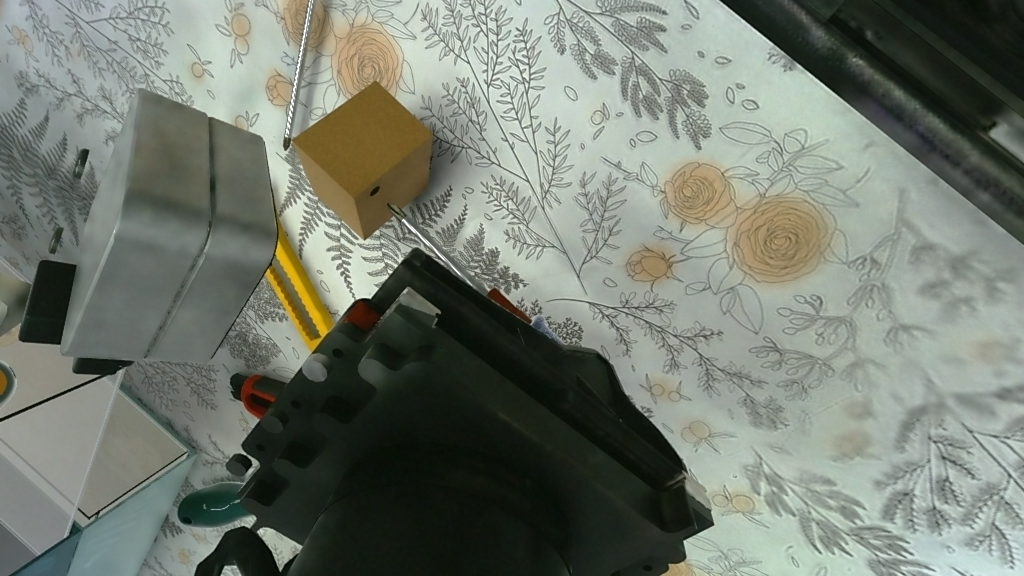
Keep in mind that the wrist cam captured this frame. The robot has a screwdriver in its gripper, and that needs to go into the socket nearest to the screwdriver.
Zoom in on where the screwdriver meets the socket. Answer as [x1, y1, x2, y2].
[370, 160, 470, 260]
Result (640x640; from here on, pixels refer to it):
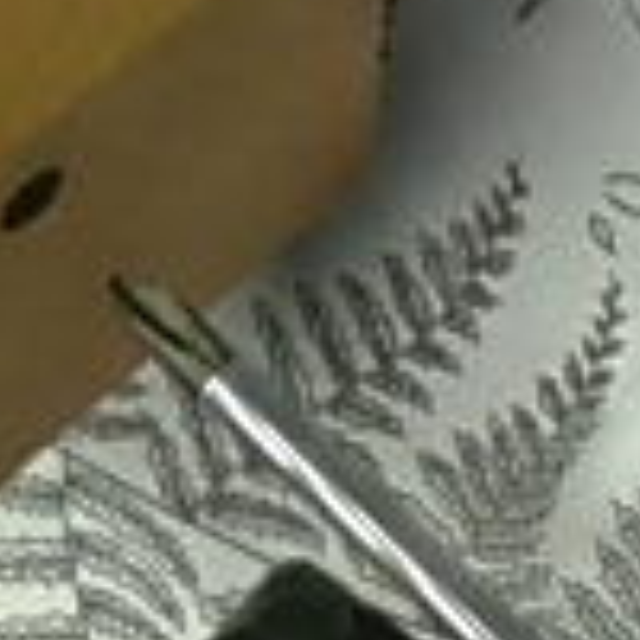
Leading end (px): (111, 278)
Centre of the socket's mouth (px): (31, 199)
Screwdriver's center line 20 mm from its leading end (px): (331, 484)
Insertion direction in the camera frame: [-0.73, -0.68, 0.01]
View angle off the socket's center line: 69°
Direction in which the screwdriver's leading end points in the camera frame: [-0.73, -0.68, -0.06]
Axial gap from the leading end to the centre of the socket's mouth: 7 mm
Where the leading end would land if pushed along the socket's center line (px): (40, 211)
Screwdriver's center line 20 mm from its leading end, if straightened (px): (328, 481)
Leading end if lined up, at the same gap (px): (104, 267)

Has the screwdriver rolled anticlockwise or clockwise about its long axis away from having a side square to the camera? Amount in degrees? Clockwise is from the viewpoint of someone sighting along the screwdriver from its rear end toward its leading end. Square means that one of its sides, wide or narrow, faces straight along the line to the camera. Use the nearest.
Unclear from this view: somewhere between 47° clockwise and 3° clockwise. I'd look again from closer, or from another side.

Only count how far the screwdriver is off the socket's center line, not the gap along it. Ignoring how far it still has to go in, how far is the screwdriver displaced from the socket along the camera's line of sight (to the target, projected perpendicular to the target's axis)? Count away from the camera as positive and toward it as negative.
+2 mm

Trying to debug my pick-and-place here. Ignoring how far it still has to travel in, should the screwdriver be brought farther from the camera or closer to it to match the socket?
Closer

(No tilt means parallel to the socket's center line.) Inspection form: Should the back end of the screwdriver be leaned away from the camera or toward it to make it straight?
The back end should be leaned 4° toward the camera.

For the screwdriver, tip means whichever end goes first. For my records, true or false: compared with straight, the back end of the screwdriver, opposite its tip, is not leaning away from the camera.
False
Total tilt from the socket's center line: 4°
